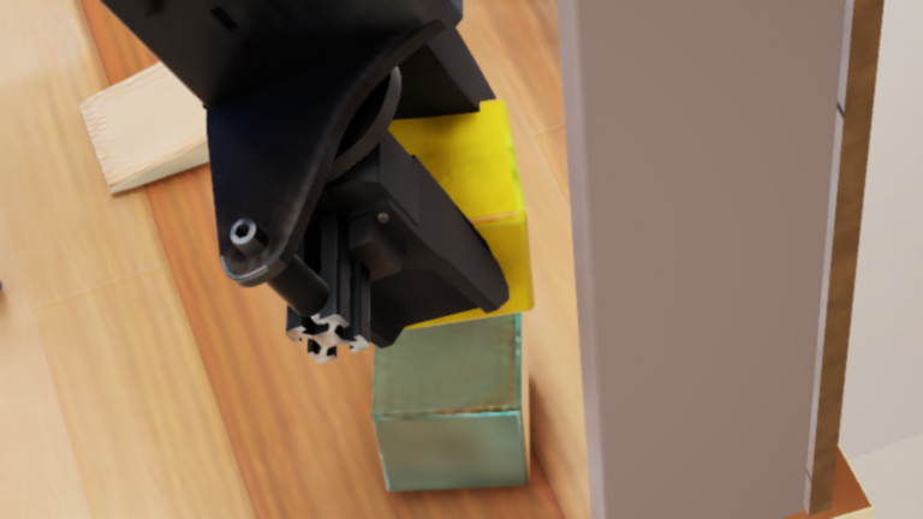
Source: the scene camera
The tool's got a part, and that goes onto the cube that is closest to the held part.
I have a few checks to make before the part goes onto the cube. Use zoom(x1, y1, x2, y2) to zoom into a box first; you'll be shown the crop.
zoom(310, 59, 770, 519)
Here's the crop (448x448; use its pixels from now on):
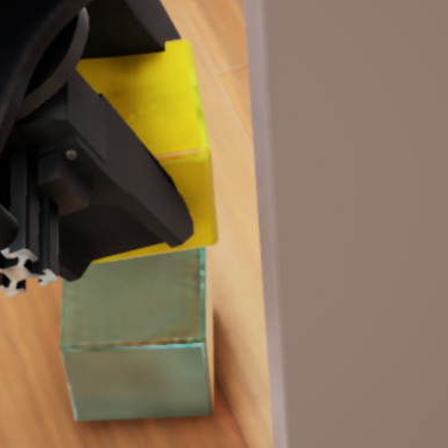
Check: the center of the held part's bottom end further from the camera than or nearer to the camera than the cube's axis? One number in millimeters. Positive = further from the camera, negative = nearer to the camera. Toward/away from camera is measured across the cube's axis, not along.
2.6
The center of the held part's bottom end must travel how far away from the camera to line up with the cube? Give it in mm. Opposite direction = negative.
-2.6
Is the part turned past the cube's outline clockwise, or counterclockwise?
counterclockwise
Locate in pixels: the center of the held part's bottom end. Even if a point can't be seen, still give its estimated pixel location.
(135,199)
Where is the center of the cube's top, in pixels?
(133,283)
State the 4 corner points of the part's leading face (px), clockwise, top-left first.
(54,153), (199,131), (220,247), (69,270)
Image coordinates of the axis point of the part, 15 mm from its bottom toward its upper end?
(128,151)
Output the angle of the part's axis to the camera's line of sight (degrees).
37
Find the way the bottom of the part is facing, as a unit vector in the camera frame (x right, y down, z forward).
[0.08, 0.60, 0.79]
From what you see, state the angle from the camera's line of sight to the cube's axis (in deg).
35
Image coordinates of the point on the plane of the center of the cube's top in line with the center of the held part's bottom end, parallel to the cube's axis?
(146,271)
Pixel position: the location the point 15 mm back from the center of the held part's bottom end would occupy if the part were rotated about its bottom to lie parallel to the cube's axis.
(129,151)
